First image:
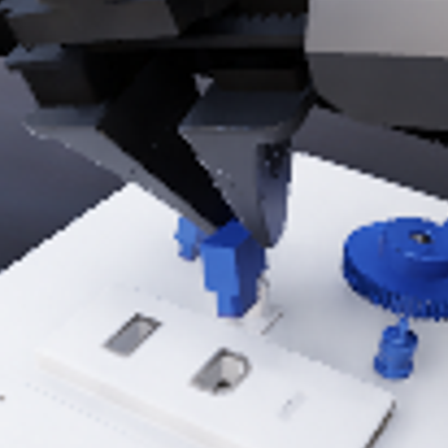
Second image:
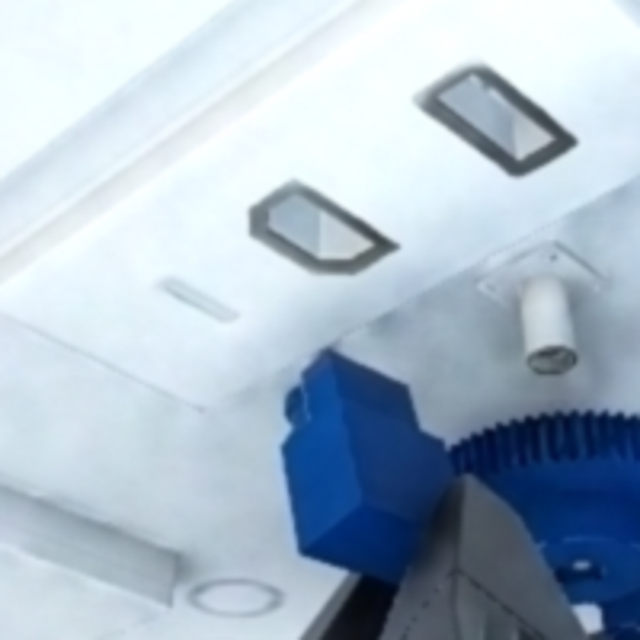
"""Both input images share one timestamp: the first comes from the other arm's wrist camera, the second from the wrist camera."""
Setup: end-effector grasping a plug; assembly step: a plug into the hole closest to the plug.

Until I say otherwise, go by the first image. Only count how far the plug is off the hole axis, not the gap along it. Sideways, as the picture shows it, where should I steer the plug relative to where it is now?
Further left
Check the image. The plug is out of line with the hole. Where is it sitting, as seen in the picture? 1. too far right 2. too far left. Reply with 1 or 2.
1
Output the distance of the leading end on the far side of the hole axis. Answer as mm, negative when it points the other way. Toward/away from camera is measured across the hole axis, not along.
7.5
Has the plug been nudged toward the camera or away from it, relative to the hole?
Away from it
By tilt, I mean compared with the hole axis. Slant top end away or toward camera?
toward
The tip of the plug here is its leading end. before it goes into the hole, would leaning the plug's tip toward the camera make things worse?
yes
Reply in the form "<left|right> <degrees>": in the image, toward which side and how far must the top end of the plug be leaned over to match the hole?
right 10
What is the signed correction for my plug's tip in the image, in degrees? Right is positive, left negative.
-10°
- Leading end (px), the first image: (240, 307)
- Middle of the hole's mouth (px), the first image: (223, 372)
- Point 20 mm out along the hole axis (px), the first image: (226, 326)
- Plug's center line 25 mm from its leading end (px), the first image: (232, 237)
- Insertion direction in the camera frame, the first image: [-0.03, 0.71, 0.71]
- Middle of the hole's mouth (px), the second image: (315, 234)
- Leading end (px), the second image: (351, 383)
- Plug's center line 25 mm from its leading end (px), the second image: (386, 538)
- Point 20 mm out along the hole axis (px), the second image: (311, 345)
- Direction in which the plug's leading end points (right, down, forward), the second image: [-0.21, -0.58, 0.78]
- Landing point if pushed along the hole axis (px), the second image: (352, 258)
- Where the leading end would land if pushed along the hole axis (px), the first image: (236, 359)
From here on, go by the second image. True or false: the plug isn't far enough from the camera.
False
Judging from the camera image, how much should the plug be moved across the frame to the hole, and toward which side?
5.9 mm toward the left
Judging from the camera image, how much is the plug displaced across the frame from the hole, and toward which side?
5.9 mm toward the right
